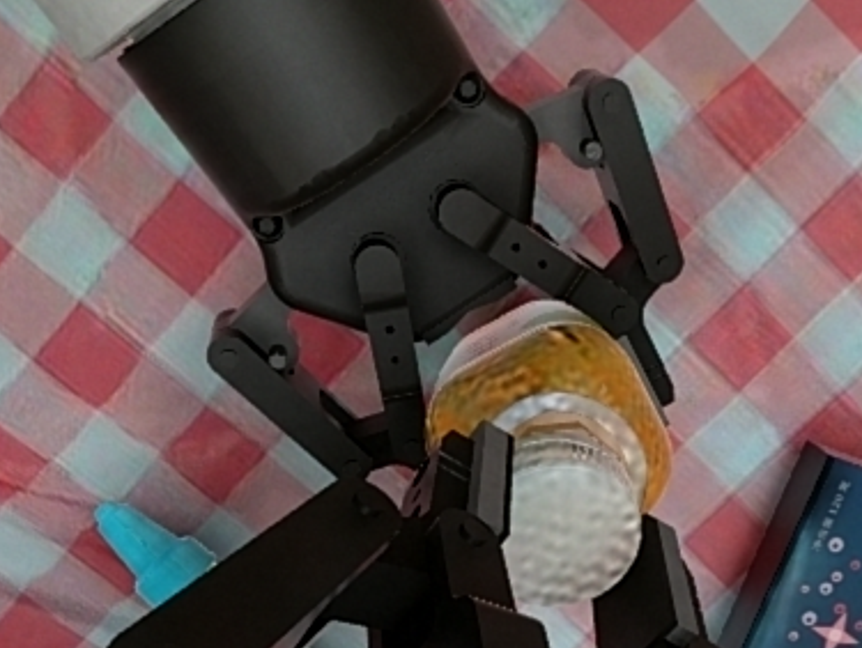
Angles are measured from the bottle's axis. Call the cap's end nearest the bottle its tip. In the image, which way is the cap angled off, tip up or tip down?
Tip up
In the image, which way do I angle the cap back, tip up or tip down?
Tip down
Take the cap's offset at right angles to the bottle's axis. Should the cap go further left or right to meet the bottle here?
right
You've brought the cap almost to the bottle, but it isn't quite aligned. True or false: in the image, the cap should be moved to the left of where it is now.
False
